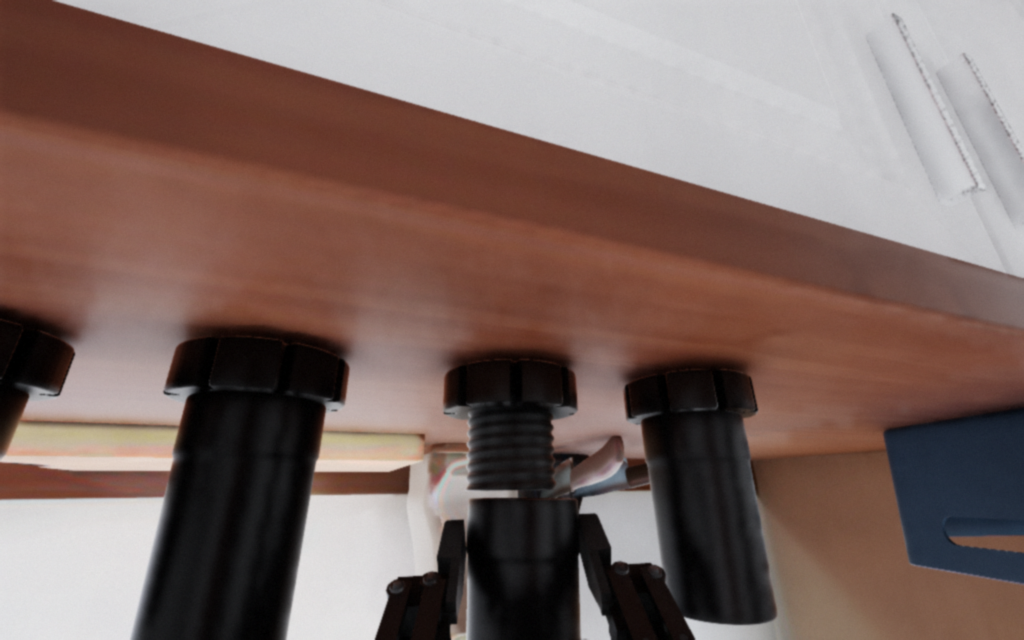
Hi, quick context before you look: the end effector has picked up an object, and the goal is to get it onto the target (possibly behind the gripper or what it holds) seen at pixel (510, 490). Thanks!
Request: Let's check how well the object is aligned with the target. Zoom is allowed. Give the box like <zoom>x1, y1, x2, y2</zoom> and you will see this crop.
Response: <zoom>430, 440, 620, 630</zoom>
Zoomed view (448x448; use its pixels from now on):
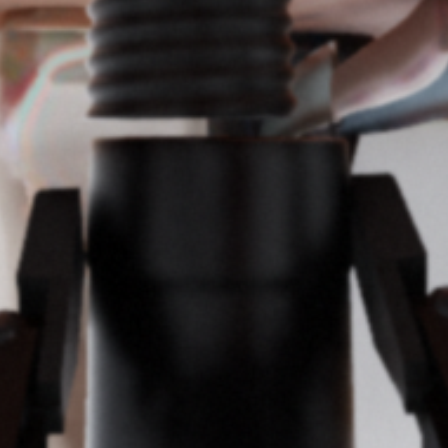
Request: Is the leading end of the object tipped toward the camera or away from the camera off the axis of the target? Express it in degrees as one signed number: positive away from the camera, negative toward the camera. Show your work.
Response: If it were straight, the object would be seen about 91° from end-on
It's seen about 91° from end-on
Its tail end leans 91 - 91 = 0°
Answer: 0
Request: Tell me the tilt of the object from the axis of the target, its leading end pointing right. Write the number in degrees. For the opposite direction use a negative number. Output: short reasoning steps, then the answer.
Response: Leading end at (218, 137)
30 mm back along its center line: (219, 343)
If it were straight, that would be at (222, 343)
The difference has a component of 2.8 px left
At about 6.33 px/mm, that's 2.8 / 6.33 = 0.4 mm
Its tail end leans asin(0.4 / 30) = 1° that way, so its leading end points right
Answer: 1
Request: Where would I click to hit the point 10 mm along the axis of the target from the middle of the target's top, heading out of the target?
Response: (189, 184)
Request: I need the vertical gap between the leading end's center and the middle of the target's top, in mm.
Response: 3.0
